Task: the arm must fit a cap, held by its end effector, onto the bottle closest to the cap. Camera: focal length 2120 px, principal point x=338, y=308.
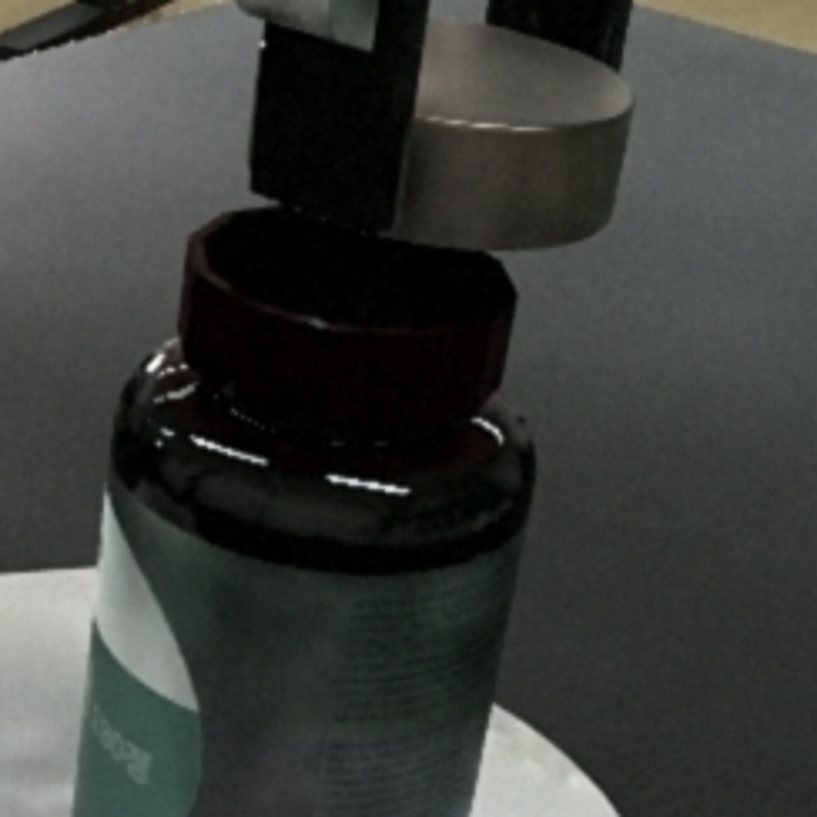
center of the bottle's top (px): x=352, y=264
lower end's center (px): x=429, y=181
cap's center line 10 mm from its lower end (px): x=439, y=117
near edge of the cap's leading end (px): x=422, y=245
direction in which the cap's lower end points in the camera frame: [-0.13, 0.91, 0.38]
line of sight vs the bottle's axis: 68°
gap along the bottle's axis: 10 mm
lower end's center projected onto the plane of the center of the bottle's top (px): x=418, y=246
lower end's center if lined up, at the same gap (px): x=363, y=197
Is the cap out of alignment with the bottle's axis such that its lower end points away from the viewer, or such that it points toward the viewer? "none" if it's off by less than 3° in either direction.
none
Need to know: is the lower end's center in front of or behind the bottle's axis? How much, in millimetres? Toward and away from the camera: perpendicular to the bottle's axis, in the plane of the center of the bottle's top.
11 mm behind
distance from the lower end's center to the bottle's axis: 14 mm
